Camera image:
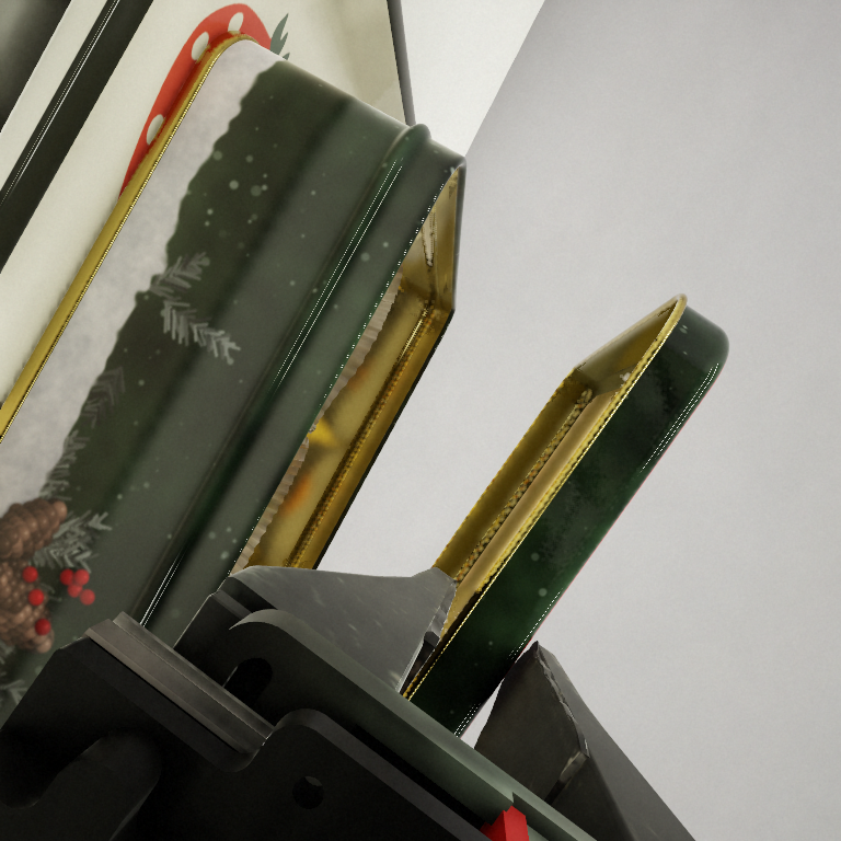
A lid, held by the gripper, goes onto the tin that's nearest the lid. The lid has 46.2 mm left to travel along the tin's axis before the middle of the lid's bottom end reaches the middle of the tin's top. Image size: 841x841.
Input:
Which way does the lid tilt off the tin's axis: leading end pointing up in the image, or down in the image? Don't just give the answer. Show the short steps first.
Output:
Leading end at [459, 552]
10 mm back along its center line: [483, 569]
If it were straight, that would be at [485, 566]
The difference has a component of 3.6 px down in the image
At about 3.0 px/mm, that's 3.6 / 3.0 = 1.2 mm
Its tail end leans asin(1.2 / 10) = 7° that way, so its leading end points up in the image
Final answer: up

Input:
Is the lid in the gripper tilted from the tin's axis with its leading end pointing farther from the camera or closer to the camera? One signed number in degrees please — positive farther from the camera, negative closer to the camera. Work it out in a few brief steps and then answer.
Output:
If it were straight, the lid would be seen about 95° from end-on
It's seen about 95° from end-on
Its tail end leans 95 - 95 = 0°
Final answer: 0

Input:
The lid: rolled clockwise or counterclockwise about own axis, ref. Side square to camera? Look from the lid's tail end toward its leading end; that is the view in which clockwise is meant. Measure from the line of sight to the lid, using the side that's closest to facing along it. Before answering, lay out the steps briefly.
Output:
Across its leading end, its midline runs from [310, 762] to [610, 338]
Square to the camera, that would run from [302, 779] to [601, 346]
So it's rolled about 9° counterclockwise
Final answer: counterclockwise

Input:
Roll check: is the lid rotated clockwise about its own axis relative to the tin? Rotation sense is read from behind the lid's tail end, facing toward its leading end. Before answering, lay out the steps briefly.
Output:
Across its leading end, its midline runs from [310, 762] to [610, 338]
Matched to the tin, that would run from [308, 767] to [608, 339]
So it's rolled about 2° counterclockwise
Final answer: no

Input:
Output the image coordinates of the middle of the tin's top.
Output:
[336, 485]

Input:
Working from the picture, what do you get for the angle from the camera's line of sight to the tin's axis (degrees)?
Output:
83 degrees

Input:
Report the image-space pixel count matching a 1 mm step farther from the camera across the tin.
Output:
0.4

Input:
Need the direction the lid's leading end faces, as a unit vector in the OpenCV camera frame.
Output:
[-0.81, -0.57, 0.08]

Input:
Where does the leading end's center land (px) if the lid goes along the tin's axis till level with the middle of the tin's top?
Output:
[340, 486]
